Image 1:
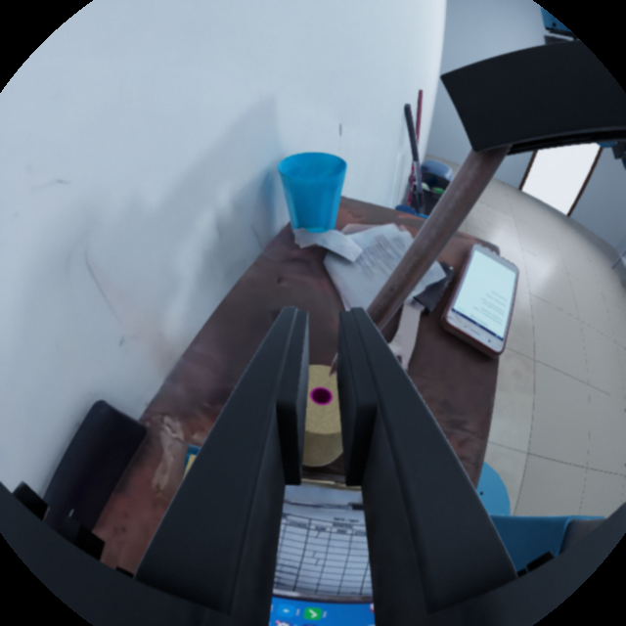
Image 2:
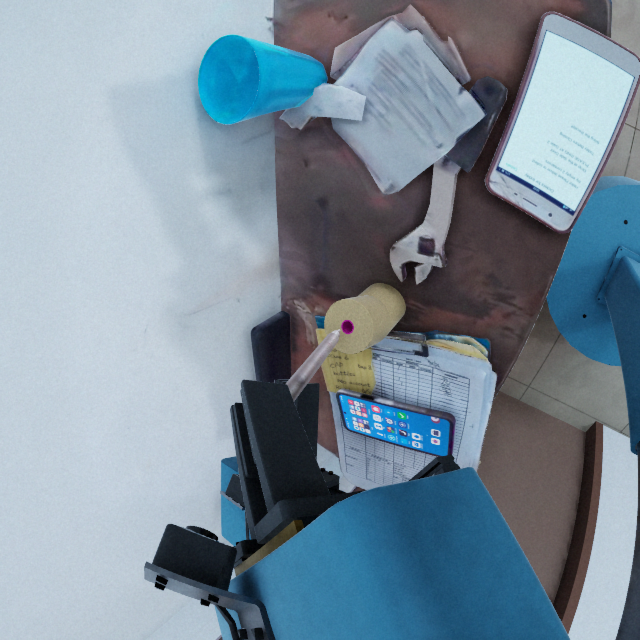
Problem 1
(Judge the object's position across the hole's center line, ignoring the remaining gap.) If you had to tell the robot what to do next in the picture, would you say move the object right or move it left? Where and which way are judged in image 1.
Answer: I'd say move it left.

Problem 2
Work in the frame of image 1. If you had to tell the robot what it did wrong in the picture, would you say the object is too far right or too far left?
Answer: I'd say it's too far right.

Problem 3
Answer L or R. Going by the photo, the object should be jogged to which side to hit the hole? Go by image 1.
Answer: L

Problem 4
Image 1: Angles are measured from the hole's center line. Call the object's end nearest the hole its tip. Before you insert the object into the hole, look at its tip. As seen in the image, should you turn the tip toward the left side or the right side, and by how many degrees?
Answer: The right side, 16 degrees

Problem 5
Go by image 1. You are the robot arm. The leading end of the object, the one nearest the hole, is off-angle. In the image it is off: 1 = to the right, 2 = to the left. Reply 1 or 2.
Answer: 2

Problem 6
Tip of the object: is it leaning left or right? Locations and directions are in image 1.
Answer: Left.

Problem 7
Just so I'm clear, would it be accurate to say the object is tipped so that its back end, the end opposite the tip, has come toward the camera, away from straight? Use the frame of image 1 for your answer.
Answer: Yes

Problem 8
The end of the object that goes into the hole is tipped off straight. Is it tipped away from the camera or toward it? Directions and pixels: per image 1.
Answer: away

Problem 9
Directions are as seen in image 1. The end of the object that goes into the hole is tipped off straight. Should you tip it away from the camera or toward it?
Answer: toward
